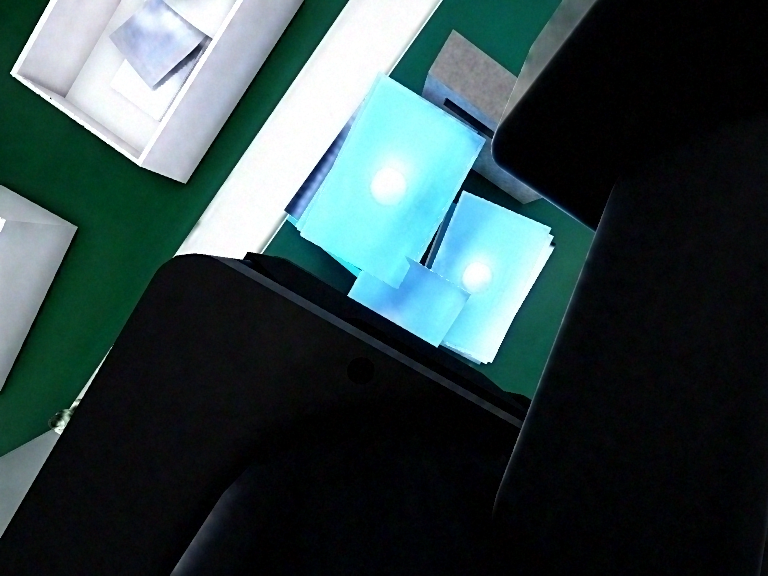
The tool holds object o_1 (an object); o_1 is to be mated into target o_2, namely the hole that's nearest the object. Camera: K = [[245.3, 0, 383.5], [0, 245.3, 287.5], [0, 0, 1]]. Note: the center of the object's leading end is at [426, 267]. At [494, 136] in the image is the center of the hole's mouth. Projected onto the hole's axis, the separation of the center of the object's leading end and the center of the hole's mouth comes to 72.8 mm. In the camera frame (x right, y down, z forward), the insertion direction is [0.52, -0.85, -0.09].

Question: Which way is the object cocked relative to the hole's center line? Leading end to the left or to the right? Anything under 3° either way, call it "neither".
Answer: neither
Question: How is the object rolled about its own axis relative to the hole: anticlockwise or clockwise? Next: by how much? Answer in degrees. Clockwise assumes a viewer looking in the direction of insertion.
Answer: anticlockwise, 1°
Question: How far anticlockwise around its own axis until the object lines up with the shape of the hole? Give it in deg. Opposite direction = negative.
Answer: -1
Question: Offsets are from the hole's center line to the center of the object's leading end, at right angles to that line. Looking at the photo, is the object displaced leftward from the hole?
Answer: No
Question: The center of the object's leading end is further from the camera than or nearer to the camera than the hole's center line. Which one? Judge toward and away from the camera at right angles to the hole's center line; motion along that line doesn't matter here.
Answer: further
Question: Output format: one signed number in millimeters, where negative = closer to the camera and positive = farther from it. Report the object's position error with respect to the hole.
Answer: 1.7
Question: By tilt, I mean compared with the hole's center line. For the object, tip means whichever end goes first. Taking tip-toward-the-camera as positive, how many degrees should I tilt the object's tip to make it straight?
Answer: -2 degrees
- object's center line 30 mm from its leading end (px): [397, 314]
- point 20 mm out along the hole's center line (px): [472, 172]
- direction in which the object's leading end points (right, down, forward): [0.50, -0.86, -0.12]
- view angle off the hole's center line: 58°
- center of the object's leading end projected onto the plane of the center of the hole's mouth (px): [503, 144]
